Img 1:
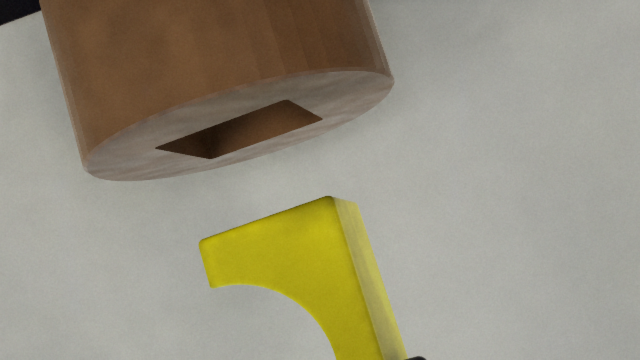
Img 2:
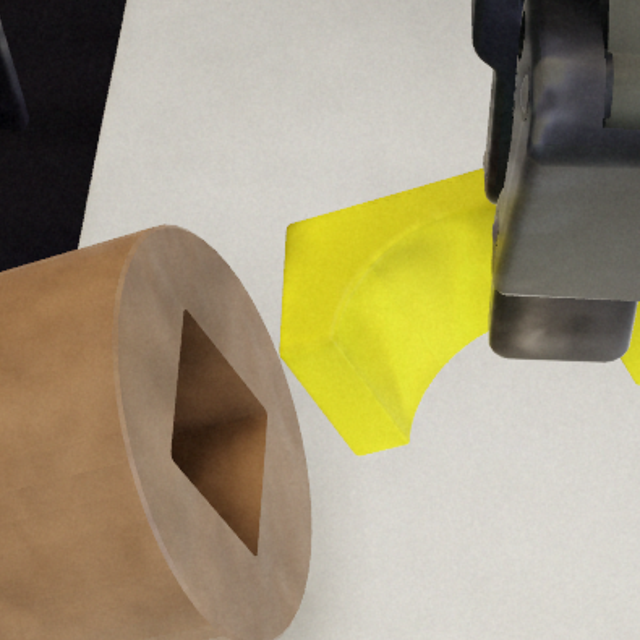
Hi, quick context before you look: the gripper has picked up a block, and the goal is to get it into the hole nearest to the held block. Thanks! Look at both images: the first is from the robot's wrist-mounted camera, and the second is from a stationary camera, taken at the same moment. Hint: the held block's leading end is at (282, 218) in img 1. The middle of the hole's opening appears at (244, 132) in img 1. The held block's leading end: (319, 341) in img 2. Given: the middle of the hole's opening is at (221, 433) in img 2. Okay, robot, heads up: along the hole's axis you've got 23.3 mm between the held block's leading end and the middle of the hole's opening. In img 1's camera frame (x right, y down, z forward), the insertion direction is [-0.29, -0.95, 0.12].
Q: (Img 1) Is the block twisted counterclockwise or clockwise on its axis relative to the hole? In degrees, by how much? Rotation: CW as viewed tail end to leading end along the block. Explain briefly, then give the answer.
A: Across its leading end, its midline runs from (221, 238) to (345, 197)
Matched to the hole, that would run from (222, 238) to (344, 197)
So it's rolled about 1° clockwise
Final answer: 1° clockwise

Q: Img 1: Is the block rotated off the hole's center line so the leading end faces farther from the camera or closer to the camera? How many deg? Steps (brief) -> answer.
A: If it were straight, the block would be seen about 85° from end-on
It's seen about 84° from end-on
Its tail end leans 85 - 84 = 1° closer to the camera, so its leading end points farther from the camera
Final answer: 1° farther

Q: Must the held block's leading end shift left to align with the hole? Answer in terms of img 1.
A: Yes

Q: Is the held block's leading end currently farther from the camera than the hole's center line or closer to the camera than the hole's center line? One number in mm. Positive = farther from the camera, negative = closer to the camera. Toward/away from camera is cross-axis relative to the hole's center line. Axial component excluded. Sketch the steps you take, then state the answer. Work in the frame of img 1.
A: Img 1: leading end at (282, 218), hole at (244, 132)
Img 2: leading end at (319, 341), hole at (221, 433)
Let g be the gap along the axis, d the offset away from img 1's camera, and s the offset to the right in img 1
s ≈ 2.6 mm
In img 1 it looks 20.3 mm out along the axis: 0.98 g + 0.22 d = 20.3
In img 2 it looks -11.0 mm across the axis (down is positive): 0.84 d - 0.54 s = -11.0
Solving: g = 23.3 mm, d = -11.4 mm
Final answer: -11.4
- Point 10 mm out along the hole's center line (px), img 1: (256, 172)
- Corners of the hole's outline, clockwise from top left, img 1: (152, 148), (287, 98), (324, 119), (211, 159)
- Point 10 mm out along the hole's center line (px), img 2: (272, 420)
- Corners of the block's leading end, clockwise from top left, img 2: (284, 222), (359, 327), (354, 461), (275, 357)
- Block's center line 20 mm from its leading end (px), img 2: (428, 310)
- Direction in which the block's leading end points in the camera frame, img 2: [-0.88, 0.23, 0.42]
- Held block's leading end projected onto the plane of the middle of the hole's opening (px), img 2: (196, 374)
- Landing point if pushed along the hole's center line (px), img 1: (252, 119)
